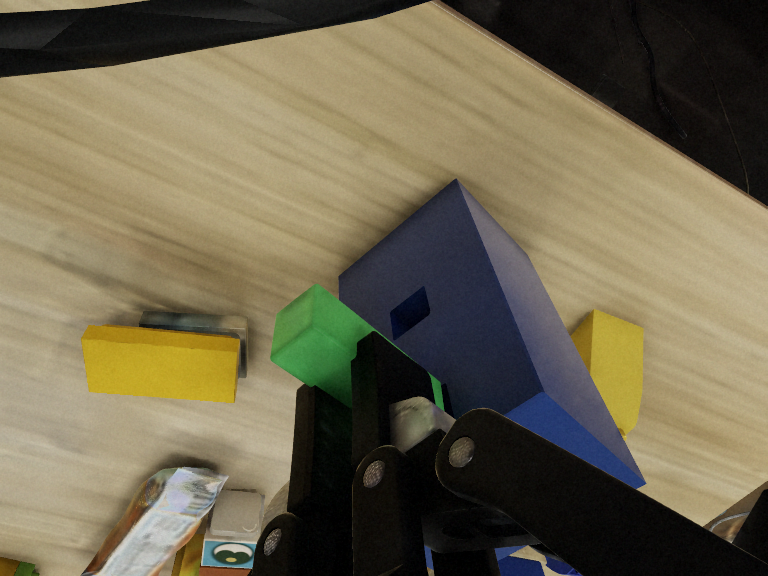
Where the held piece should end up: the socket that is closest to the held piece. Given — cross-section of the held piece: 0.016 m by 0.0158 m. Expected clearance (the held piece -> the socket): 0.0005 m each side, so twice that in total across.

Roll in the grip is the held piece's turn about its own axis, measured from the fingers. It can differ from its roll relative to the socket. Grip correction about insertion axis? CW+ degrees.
-5°

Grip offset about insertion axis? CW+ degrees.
+5°

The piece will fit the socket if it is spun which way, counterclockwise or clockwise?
counterclockwise

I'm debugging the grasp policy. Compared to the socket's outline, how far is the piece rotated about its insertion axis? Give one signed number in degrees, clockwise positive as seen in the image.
5°

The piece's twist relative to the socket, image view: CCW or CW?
CW
